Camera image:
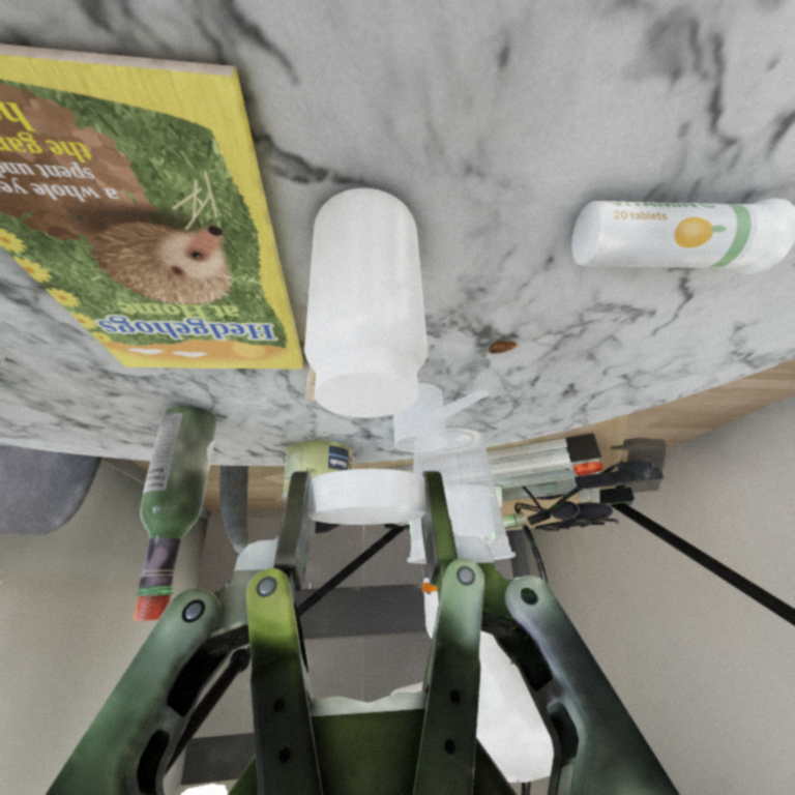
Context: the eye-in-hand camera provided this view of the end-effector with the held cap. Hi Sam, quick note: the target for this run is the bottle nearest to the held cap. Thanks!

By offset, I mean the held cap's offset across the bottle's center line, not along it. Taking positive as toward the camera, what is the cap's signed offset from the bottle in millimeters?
-17 mm
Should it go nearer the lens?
Yes
